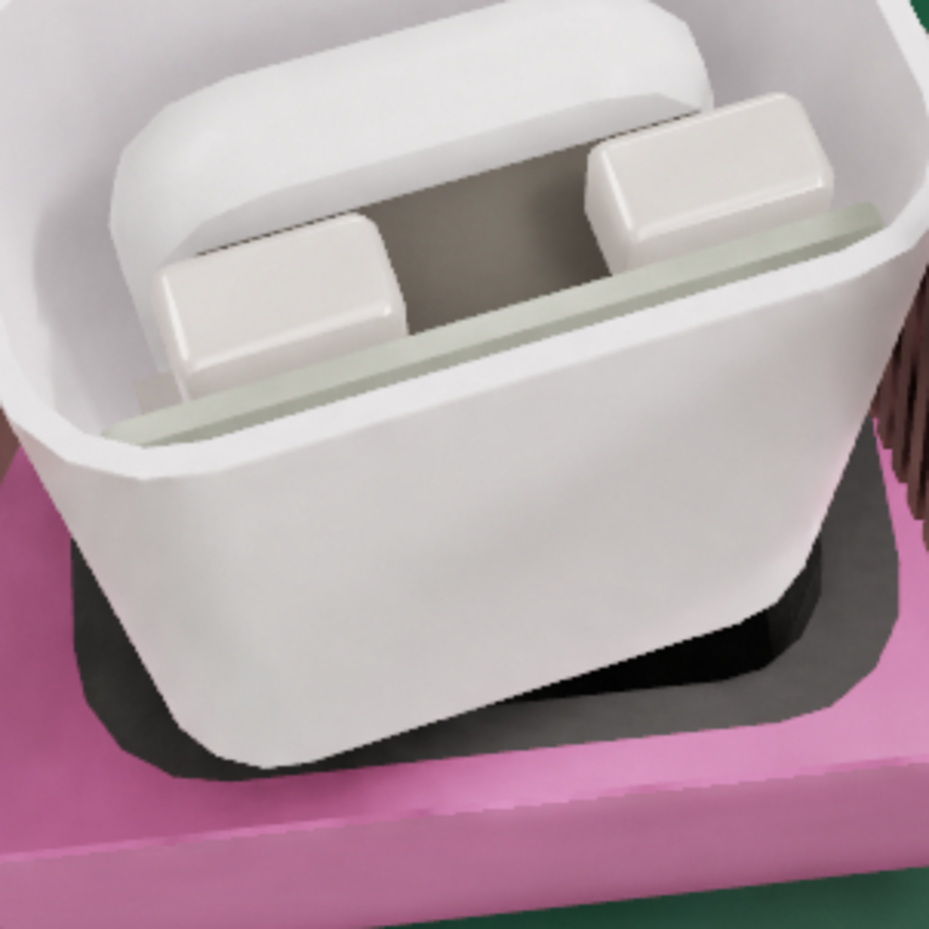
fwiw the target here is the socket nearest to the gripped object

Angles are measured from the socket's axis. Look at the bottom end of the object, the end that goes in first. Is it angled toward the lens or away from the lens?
toward
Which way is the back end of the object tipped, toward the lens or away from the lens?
Away from the lens
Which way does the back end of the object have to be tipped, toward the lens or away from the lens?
Toward the lens
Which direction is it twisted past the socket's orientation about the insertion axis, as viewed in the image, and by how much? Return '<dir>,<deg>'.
counterclockwise,12.7
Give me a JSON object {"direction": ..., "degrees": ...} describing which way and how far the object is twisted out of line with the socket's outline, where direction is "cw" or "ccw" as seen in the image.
{"direction": "ccw", "degrees": 12.7}
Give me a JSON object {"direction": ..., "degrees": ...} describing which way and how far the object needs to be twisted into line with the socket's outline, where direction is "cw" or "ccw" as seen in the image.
{"direction": "cw", "degrees": 12.7}
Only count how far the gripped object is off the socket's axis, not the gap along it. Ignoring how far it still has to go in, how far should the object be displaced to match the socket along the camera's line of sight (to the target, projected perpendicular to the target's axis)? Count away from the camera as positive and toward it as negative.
+3.4 mm
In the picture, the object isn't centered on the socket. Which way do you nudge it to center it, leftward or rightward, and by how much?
Rightward, 1.2 mm
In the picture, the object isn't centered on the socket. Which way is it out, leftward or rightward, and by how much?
Leftward, 1.2 mm
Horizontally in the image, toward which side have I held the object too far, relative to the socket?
The left.
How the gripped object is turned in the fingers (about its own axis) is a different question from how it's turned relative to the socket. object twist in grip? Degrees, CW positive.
-17.9°
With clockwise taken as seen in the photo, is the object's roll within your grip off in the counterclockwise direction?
Yes
